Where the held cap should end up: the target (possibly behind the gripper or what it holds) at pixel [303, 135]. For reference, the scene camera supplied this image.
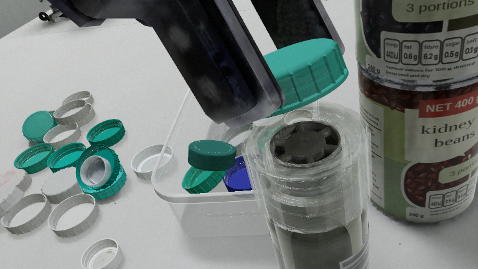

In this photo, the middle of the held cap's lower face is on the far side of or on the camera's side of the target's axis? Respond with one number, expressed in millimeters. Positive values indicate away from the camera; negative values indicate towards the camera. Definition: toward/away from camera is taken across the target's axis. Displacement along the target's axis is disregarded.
+1
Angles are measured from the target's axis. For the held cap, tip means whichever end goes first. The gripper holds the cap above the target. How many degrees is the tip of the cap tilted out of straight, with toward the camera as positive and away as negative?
+14°
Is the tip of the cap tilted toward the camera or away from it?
toward
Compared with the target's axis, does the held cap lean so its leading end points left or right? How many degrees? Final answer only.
Right, 11 deg
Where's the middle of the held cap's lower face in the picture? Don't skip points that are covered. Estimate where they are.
(289, 91)
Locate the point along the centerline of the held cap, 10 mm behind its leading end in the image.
(279, 64)
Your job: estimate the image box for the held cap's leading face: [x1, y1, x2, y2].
[234, 66, 348, 120]
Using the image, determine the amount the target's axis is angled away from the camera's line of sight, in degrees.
53 deg
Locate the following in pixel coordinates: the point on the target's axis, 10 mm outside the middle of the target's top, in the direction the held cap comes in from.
(299, 113)
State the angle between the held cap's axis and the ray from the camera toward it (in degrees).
74 deg
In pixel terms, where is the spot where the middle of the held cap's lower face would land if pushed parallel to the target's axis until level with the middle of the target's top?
(296, 135)
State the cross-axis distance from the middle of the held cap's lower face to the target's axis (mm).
2 mm
